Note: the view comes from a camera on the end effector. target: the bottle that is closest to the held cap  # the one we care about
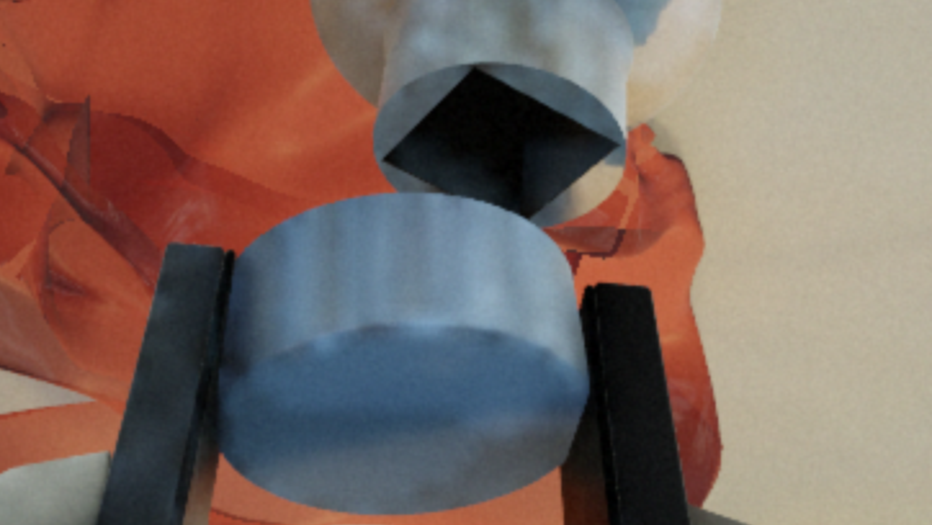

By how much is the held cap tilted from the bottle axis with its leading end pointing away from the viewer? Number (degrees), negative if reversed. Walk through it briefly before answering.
If it were straight, the held cap would be seen about 56° from end-on
It's seen about 56° from end-on
Its back end leans 56 - 56 = 0°
=> 0
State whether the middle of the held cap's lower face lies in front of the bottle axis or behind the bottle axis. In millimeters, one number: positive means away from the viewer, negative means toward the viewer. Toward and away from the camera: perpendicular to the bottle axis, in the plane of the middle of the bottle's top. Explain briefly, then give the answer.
Leading end at [398, 304], bottle at [498, 152]
Gap along the axis ≈ 21.7 mm
Pushed straight on, it lands at [419, 158]
Its miss has a component of 15.6 px away from the viewer
Scale that way ≈ 5.32 px/mm
Offset = 15.6 / 5.32 = 2.9 mm
=> +2.9
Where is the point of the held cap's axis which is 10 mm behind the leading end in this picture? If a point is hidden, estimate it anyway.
[402, 383]
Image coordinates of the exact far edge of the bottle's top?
[486, 230]
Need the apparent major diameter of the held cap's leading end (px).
353
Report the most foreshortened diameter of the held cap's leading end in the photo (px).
203
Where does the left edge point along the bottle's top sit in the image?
[371, 137]
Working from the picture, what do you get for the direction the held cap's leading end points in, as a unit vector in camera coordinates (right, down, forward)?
[-0.06, -0.71, 0.70]
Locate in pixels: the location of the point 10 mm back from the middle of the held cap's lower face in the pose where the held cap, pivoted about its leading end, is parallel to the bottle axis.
[386, 383]
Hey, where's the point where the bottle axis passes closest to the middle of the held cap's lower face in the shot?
[484, 300]
